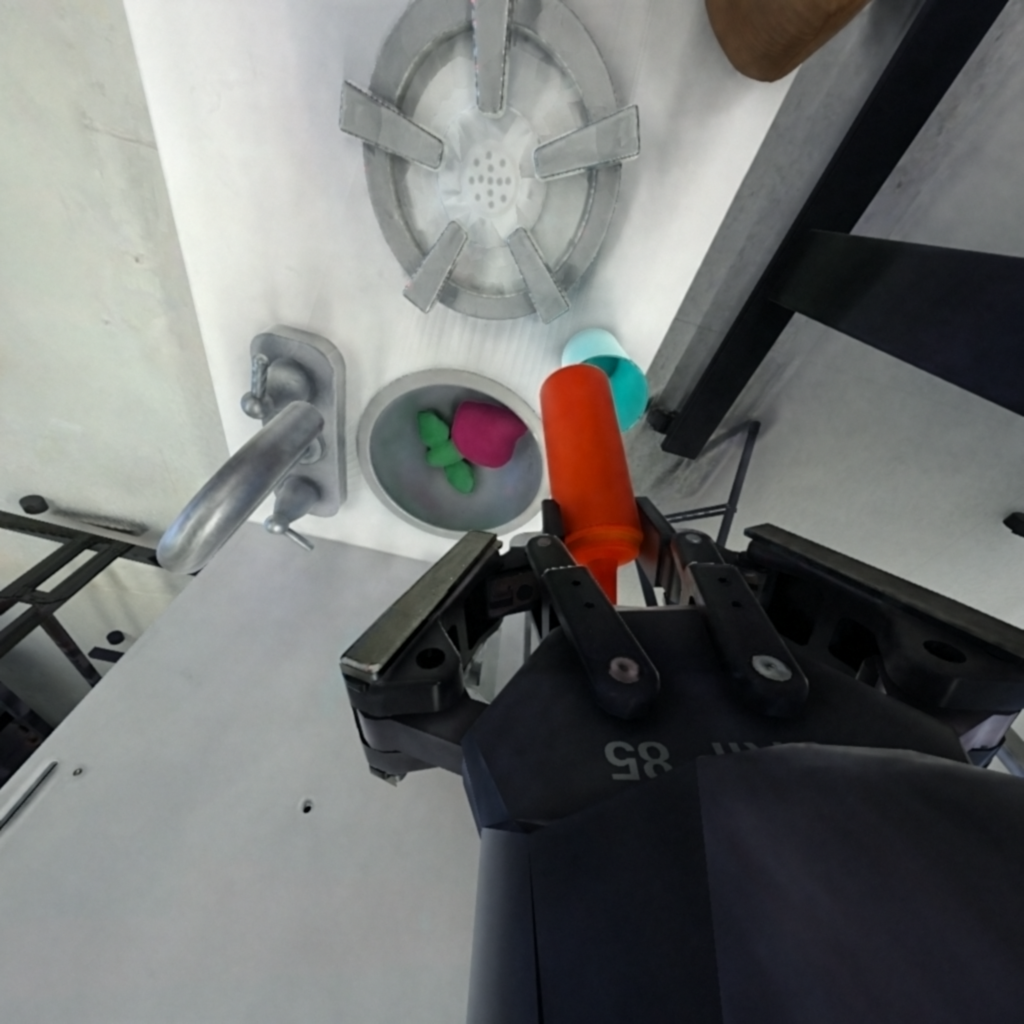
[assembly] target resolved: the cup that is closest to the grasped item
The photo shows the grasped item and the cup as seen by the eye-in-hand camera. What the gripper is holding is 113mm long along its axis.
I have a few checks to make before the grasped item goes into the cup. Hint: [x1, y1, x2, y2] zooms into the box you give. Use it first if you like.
[380, 320, 800, 740]
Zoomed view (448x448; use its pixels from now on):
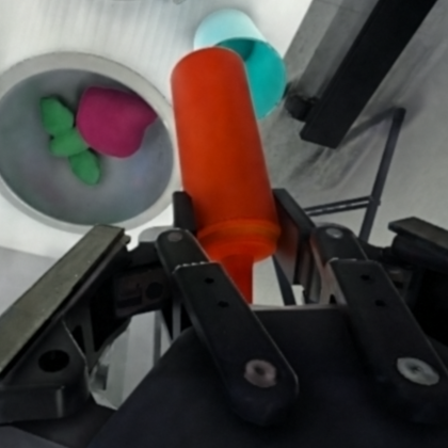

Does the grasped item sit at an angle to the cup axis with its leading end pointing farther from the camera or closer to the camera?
closer

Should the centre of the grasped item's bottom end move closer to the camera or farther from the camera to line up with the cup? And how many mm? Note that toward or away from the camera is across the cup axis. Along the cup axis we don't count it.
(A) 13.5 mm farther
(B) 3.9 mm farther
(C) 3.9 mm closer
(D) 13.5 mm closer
A

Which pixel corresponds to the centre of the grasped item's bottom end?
(207, 75)

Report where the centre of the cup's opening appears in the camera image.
(236, 85)

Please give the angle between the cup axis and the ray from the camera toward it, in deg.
25

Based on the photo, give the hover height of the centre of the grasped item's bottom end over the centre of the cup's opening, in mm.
9.6

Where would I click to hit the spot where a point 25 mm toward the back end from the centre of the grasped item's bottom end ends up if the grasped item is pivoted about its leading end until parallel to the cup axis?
(210, 98)

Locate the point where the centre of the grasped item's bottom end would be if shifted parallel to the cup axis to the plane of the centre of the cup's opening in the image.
(206, 67)
